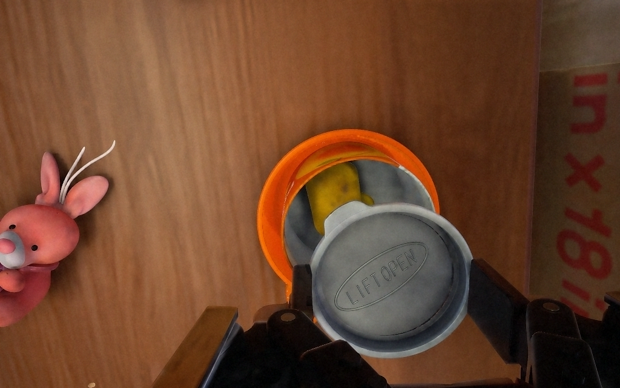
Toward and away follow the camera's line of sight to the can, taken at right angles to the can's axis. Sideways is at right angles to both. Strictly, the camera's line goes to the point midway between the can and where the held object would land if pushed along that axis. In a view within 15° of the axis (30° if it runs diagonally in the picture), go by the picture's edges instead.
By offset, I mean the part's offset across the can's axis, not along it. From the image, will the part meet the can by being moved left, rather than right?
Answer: Yes

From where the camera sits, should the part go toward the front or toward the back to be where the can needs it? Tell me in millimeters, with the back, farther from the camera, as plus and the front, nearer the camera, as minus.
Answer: -21 mm

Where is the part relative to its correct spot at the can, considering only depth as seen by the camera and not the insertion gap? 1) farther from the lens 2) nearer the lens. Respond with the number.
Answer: 1

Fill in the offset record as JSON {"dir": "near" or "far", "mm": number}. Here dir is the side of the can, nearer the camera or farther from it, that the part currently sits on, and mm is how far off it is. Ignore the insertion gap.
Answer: {"dir": "far", "mm": 21}
